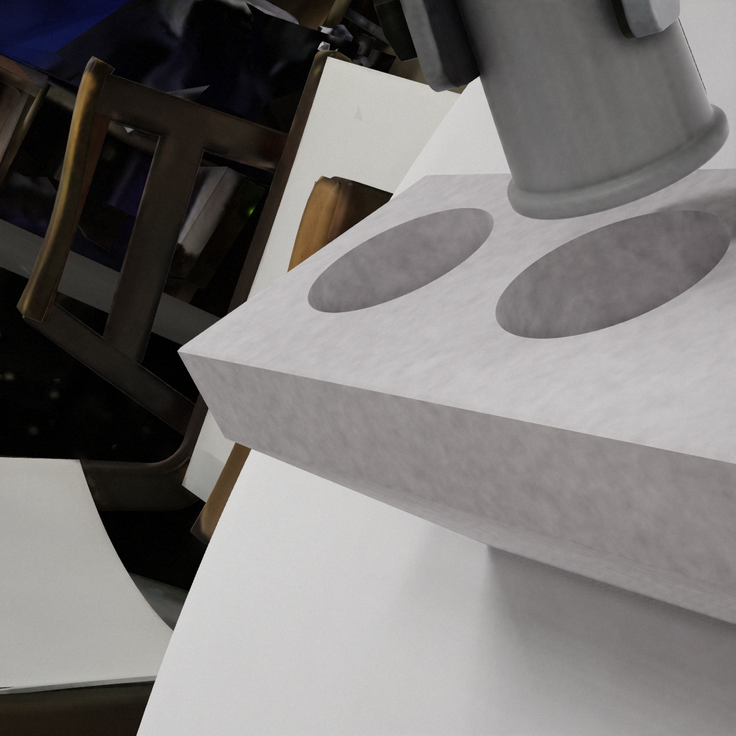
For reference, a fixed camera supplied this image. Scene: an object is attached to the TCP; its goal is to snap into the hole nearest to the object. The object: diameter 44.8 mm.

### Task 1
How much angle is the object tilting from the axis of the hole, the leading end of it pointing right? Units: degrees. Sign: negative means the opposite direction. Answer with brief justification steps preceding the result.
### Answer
Leading end at [619, 169]
30 mm back along its center line: [568, 28]
If it were straight, that would be at [566, 29]
The difference has a component of 1.9 px right
At about 5.41 px/mm, that's 1.9 / 5.41 = 0.4 mm
Its back end leans asin(0.4 / 30) = 1° that way, so its leading end points left
=> -1

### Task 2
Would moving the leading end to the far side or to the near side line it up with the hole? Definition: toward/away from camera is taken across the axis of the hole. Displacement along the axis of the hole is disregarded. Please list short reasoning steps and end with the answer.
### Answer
Leading end at [619, 169], hole at [609, 271]
Gap along the axis ≈ 18.0 mm
Pushed straight in, it lands at [649, 247]
Its miss has a component of 8.0 px to the far side
Scale that way ≈ 1.92 px/mm
Offset = 8.0 / 1.92 = 4.2 mm
=> near side
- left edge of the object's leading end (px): [513, 210]
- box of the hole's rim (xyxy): [495, 210, 730, 338]
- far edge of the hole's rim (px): [595, 229]
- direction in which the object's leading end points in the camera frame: [0.39, 0.83, 0.39]
